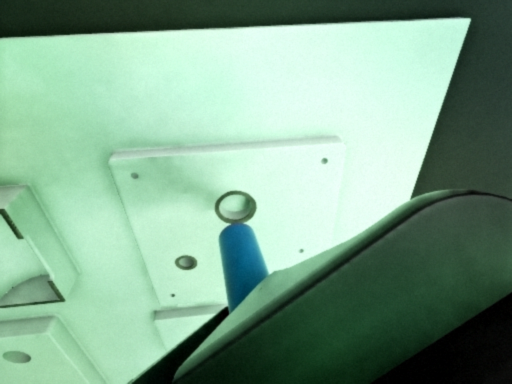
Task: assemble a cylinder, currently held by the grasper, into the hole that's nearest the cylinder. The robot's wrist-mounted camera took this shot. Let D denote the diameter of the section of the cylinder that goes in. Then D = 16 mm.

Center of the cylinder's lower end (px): [236, 238]
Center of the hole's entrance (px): [235, 207]
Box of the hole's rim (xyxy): [219, 194, 252, 220]
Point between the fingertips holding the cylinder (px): [258, 297]
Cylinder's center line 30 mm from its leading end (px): [249, 287]
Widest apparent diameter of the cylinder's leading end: 37 px
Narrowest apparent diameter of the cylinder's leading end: 30 px
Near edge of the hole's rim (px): [234, 194]
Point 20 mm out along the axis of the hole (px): [237, 234]
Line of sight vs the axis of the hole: 37.6°
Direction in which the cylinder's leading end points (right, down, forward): [-0.20, -0.42, 0.89]
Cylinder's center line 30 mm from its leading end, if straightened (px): [240, 298]
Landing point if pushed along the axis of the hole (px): [234, 200]

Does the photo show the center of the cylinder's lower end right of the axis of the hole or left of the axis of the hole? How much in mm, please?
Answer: Left, 0.4 mm

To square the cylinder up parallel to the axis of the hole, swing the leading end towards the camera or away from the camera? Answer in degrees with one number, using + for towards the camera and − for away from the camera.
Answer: 9.0

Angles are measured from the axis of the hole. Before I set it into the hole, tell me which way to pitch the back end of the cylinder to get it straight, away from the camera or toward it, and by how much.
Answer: Away from the camera by 9.0°

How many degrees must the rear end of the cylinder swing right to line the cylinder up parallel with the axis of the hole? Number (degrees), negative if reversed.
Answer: -6.1

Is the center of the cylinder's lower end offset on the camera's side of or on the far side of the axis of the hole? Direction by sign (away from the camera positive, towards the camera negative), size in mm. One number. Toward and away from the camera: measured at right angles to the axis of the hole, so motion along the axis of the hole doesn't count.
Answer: -5.1
